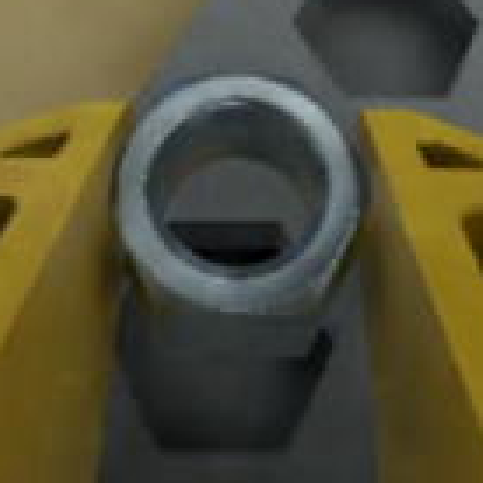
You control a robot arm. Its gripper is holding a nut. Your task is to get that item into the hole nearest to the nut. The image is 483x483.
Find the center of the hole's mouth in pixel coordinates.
(223, 326)

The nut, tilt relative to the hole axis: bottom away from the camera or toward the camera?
toward

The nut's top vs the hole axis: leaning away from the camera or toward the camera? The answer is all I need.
away

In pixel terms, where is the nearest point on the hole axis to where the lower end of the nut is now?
(218, 259)

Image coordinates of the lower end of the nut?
(236, 235)

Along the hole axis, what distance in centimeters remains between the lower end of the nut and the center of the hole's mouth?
Can't tell exactly when looking along the axis: roughly 2 to 3.3 cm. A side view would settle it.

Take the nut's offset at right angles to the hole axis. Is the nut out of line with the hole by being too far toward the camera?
No

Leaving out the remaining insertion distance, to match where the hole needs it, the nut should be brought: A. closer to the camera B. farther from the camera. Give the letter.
A

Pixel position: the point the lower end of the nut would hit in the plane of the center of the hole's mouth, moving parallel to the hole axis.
(238, 306)

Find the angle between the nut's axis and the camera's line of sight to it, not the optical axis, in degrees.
23°

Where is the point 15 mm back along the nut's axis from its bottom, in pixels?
(238, 162)
